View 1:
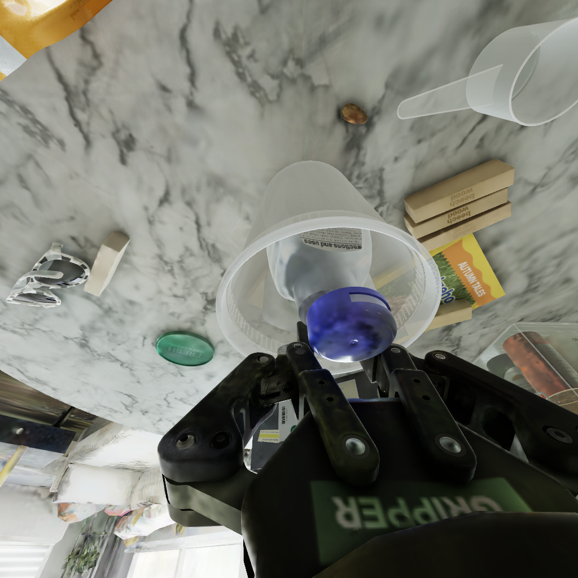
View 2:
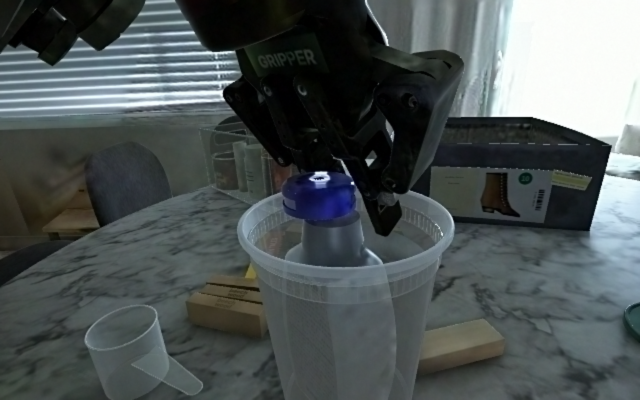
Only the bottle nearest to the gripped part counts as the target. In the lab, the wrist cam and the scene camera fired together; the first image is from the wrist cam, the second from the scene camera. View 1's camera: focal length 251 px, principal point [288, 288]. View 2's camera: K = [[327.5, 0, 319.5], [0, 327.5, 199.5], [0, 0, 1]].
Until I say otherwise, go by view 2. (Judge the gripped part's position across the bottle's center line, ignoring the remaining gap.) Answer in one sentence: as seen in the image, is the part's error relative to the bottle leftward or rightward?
Its error is leftward.
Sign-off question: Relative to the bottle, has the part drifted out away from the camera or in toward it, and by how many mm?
Out away from the camera, 5.8 mm
